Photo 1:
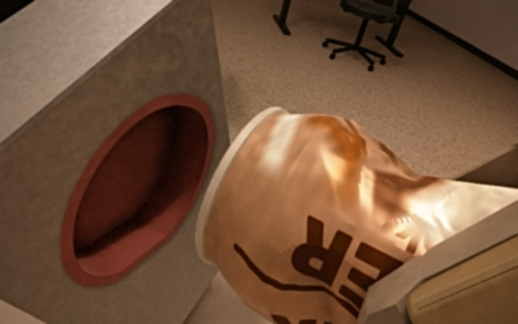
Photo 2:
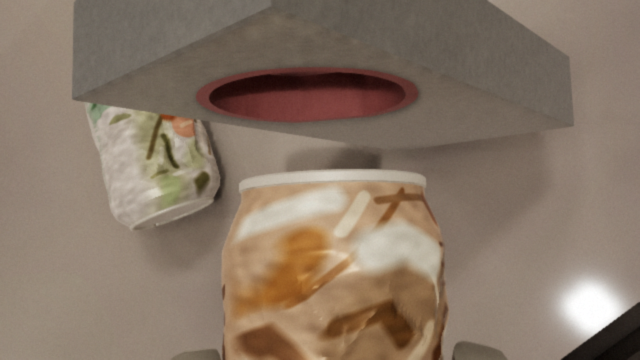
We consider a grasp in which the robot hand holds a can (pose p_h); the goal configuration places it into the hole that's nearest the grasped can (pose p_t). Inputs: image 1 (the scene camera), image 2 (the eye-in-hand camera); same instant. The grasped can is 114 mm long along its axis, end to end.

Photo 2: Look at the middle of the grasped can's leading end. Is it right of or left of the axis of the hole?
right
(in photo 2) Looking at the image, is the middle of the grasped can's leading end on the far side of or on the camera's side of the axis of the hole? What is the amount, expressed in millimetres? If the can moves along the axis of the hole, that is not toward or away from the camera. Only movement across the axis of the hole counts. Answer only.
camera's side, 15.9 mm
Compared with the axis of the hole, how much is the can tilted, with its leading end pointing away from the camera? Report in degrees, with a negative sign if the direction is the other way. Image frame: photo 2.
1.4
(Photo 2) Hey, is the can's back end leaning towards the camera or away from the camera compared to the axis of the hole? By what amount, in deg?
towards, 1.4°
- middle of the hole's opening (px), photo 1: [151, 191]
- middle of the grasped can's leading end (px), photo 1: [245, 184]
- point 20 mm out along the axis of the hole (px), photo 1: [198, 218]
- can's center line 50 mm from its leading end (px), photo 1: [391, 258]
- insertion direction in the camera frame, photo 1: [-0.85, -0.43, 0.31]
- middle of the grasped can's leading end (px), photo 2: [332, 181]
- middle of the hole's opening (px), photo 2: [308, 100]
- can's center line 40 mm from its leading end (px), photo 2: [336, 318]
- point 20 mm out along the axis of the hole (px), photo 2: [309, 159]
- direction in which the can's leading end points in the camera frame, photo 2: [-0.03, -0.99, 0.11]
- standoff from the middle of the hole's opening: 28.7 mm
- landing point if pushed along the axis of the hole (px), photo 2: [329, 87]
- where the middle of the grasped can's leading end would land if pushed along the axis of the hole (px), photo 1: [176, 147]
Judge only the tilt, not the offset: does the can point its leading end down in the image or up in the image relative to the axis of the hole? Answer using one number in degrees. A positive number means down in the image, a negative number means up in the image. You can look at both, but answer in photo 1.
1.3
